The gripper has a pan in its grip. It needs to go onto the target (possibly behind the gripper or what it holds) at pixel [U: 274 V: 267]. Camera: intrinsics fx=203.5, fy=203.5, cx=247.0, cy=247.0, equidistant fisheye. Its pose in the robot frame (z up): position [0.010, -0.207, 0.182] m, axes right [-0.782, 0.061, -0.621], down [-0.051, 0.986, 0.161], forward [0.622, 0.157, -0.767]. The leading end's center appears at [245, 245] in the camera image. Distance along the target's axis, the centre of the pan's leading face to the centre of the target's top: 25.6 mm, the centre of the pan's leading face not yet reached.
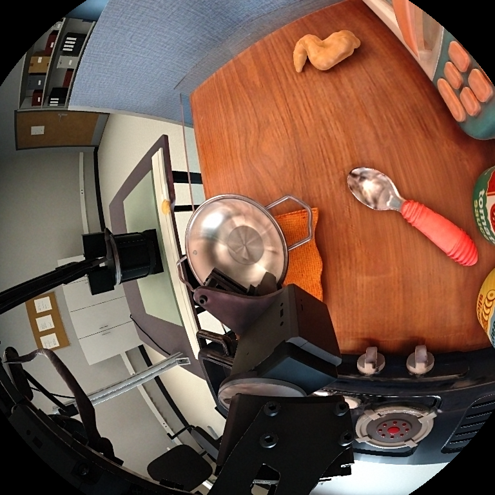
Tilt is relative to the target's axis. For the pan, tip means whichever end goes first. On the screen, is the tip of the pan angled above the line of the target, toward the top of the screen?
Yes

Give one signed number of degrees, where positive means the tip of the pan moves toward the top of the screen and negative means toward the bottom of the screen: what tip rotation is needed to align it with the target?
-9

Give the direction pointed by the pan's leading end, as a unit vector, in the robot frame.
[0.22, -0.08, -0.97]

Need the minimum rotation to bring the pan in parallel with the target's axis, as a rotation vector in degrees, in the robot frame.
[5, 13, 0]

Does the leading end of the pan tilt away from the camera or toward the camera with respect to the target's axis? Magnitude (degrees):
away, 11°

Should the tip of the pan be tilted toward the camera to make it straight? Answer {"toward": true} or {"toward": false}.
{"toward": true}

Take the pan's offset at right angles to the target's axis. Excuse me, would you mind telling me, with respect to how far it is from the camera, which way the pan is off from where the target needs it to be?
Too far from the camera

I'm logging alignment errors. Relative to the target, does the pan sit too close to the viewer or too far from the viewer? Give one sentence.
It sits too far from the viewer.

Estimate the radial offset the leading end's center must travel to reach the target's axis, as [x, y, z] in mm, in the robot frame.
[-16.2, 25.7, 0.0]

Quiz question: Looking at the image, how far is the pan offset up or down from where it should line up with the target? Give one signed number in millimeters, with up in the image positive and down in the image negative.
+30 mm

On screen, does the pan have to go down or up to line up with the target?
Down
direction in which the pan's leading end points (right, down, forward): [0.42, -0.25, 0.87]
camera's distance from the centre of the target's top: 21.1 cm
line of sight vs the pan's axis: 30°
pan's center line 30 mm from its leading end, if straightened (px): [223, 251]
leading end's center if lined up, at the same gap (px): [260, 273]
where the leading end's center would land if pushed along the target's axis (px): [260, 241]
